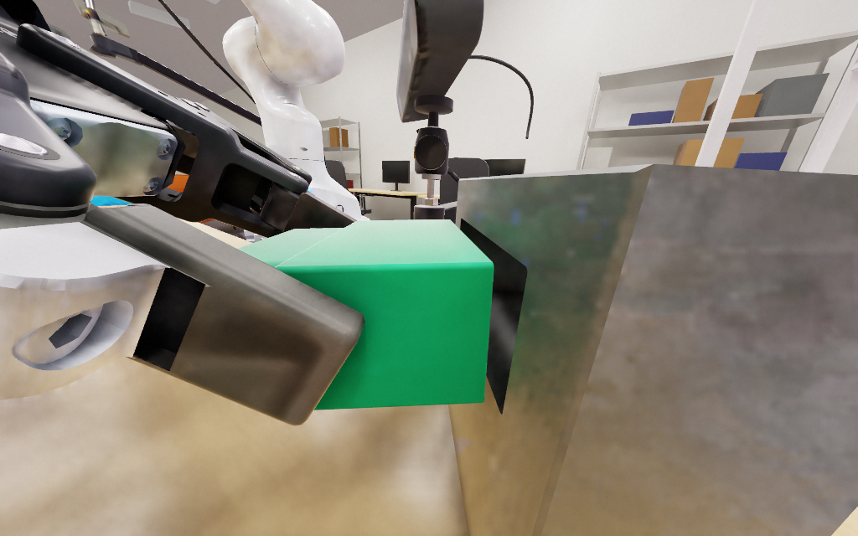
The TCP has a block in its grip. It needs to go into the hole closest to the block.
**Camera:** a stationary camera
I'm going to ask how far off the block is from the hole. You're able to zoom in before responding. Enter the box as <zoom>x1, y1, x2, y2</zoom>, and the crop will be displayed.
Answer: <zoom>250, 150, 590, 490</zoom>
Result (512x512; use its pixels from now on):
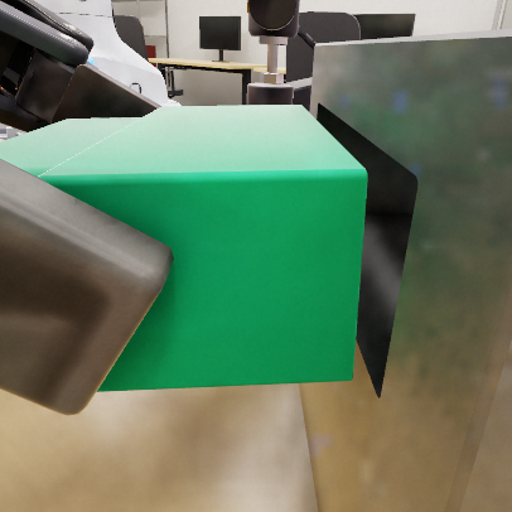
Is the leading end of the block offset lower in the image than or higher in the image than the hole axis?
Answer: higher
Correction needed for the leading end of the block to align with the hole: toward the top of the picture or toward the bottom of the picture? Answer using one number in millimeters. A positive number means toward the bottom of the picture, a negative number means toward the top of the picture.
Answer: 1
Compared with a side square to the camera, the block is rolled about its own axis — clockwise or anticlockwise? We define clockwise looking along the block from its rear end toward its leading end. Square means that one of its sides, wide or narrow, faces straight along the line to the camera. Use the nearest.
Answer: clockwise
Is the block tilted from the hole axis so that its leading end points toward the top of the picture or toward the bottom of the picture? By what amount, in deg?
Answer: 2.5 degrees up
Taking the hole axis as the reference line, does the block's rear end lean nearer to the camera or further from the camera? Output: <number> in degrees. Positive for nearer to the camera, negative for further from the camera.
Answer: -1.7
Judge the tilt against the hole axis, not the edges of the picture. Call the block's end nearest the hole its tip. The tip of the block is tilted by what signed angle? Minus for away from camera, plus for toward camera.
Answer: +1.7°
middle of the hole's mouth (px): (338, 203)
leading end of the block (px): (318, 199)
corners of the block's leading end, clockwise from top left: (301, 104), (368, 170), (353, 384), (299, 210)
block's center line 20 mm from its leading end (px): (220, 201)
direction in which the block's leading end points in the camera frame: [1.00, -0.02, 0.04]
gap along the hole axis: 4 mm
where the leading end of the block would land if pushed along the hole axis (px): (339, 199)
